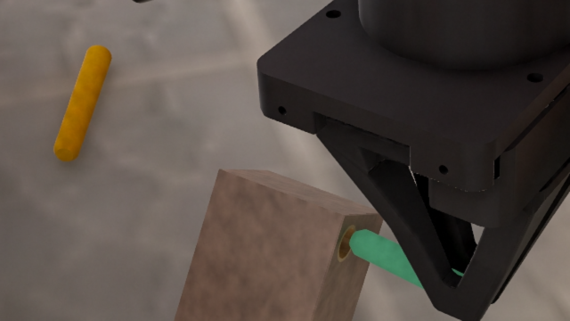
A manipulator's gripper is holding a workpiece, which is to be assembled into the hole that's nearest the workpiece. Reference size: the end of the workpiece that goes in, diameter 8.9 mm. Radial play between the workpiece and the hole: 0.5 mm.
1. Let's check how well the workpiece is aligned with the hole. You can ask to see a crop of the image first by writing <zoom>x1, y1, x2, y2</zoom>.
<zoom>340, 200, 460, 320</zoom>
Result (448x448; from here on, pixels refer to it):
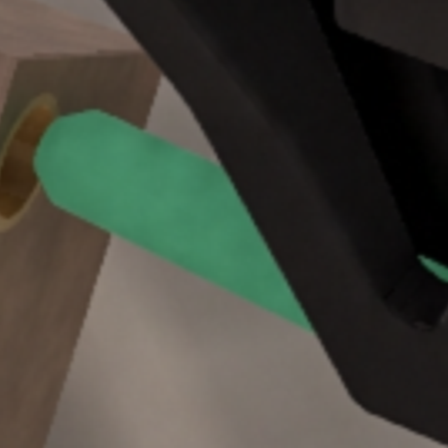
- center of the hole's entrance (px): [24, 162]
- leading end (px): [51, 145]
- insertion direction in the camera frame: [-0.86, -0.31, 0.40]
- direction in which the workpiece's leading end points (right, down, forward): [-0.81, -0.37, 0.46]
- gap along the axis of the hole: 1.1 mm
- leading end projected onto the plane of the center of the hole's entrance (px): [39, 141]

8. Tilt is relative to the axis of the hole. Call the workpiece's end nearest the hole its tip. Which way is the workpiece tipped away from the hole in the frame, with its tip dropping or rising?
rising

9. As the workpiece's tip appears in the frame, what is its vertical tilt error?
Tip tilted up

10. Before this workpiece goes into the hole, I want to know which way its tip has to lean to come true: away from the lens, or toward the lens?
Toward the lens

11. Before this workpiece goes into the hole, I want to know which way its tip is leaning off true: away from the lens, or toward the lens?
Away from the lens

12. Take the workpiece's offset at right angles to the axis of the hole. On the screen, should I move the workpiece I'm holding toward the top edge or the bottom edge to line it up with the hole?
bottom

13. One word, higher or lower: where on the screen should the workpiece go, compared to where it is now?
lower

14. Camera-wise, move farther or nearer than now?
Nearer

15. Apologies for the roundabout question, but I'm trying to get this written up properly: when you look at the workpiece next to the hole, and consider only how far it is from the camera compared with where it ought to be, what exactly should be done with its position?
Move it closer to the camera
